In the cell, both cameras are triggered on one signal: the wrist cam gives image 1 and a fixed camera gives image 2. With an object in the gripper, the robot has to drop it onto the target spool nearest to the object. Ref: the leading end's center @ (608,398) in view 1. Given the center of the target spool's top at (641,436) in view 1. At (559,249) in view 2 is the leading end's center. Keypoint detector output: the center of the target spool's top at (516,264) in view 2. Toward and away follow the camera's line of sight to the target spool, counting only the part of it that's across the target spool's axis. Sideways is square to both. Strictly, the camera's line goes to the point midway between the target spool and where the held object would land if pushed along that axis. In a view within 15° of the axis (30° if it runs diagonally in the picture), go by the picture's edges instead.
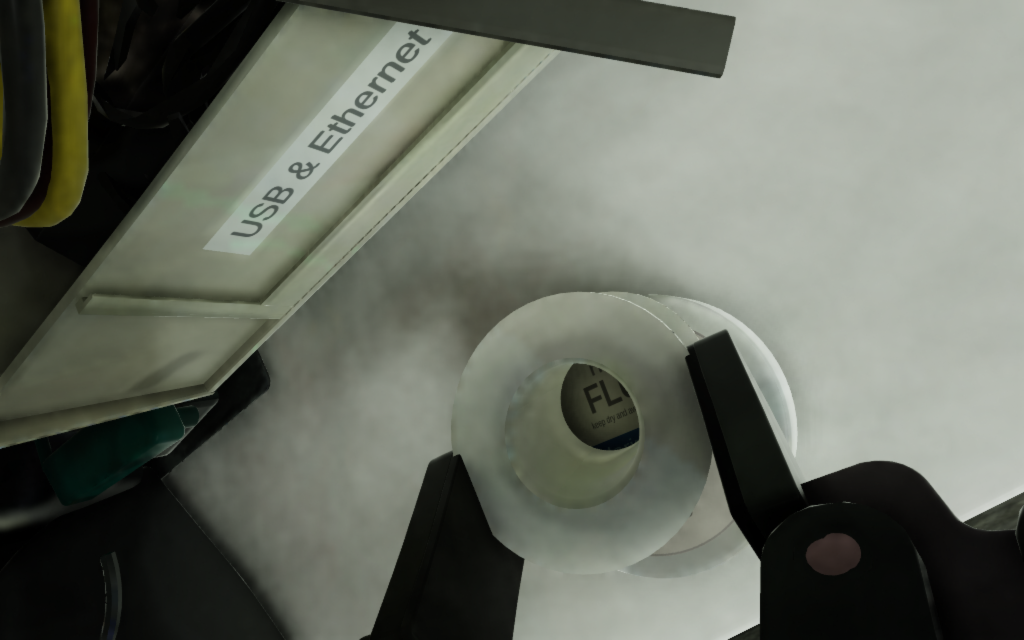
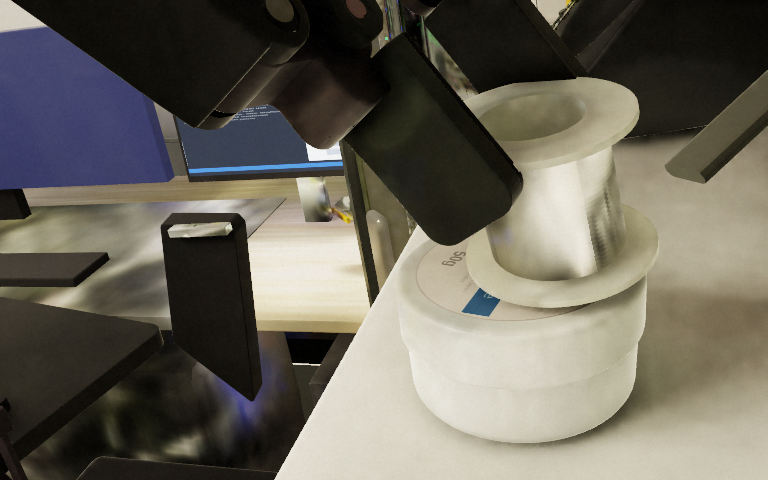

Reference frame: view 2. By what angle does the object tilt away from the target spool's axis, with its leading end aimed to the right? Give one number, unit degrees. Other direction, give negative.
5
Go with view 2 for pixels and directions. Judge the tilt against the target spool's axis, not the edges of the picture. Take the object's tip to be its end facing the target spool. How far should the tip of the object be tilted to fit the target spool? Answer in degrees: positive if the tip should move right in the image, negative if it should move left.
-5°
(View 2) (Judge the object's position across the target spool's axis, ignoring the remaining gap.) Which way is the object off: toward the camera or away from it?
Toward the camera, 1.8 mm.
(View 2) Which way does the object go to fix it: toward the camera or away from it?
Away from the camera, 1.8 mm.
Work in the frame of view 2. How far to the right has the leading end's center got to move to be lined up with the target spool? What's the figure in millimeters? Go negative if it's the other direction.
-9.8
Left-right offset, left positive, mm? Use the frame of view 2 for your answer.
-9.8 mm
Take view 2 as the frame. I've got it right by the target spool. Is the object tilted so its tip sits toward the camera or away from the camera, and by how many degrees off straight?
Tip away from the camera, 5°
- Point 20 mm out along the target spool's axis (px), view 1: (610,457)
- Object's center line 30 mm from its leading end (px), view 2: (537,126)
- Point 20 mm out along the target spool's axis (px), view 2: (509,184)
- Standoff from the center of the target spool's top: 4.0 mm
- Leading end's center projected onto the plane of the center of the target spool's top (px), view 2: (560,265)
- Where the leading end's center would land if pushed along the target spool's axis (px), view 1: (614,396)
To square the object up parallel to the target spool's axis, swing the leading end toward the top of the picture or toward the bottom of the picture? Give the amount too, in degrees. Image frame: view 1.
Down, 4°
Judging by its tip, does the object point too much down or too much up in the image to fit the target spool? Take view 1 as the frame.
up
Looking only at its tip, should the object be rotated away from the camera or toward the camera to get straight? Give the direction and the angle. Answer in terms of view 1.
Toward the camera, 6°
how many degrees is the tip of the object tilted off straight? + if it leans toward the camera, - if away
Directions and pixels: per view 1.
-6°
